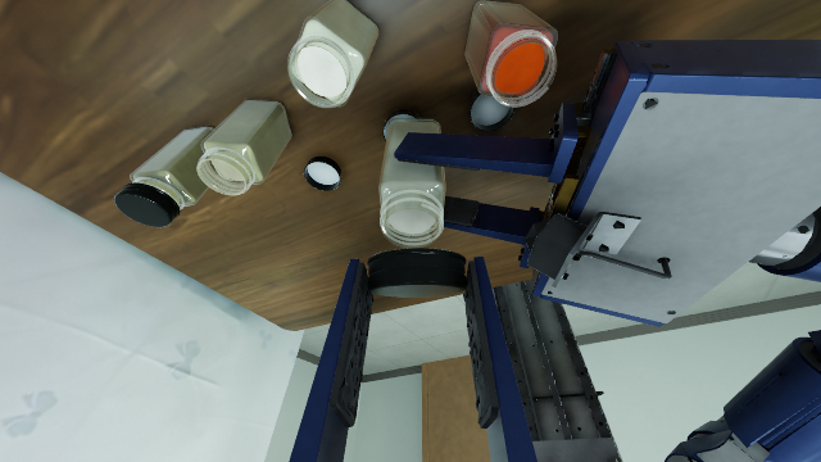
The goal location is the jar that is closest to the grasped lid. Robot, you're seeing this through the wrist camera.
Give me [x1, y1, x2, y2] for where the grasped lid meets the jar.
[250, 50, 560, 360]
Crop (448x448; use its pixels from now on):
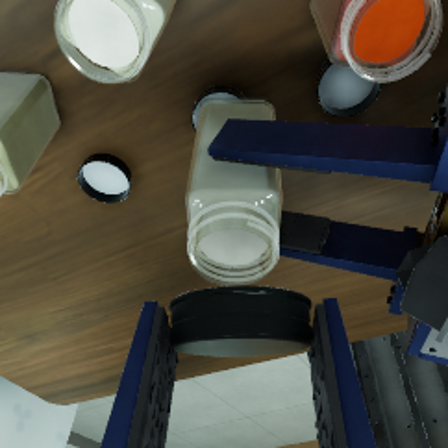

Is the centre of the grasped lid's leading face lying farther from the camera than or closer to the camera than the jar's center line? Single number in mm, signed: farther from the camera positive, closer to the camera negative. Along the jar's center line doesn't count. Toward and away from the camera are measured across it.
-22.4

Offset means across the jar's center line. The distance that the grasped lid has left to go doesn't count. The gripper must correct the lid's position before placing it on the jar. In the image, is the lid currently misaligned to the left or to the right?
To the right

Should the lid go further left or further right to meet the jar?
left

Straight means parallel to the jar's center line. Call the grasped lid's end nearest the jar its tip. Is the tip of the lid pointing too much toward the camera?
Yes

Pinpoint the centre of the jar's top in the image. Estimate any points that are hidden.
(233, 259)

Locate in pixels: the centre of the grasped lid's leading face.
(240, 305)

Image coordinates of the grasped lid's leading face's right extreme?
(310, 304)

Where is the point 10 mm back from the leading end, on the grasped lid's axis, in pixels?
(240, 339)

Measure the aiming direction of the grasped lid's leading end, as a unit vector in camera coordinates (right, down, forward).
[-0.01, -0.94, 0.34]

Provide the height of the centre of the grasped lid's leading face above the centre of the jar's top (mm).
39.4 mm

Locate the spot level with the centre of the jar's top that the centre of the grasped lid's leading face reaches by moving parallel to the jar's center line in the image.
(240, 217)

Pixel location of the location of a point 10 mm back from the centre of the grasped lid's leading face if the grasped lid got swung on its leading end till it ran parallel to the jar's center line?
(239, 334)
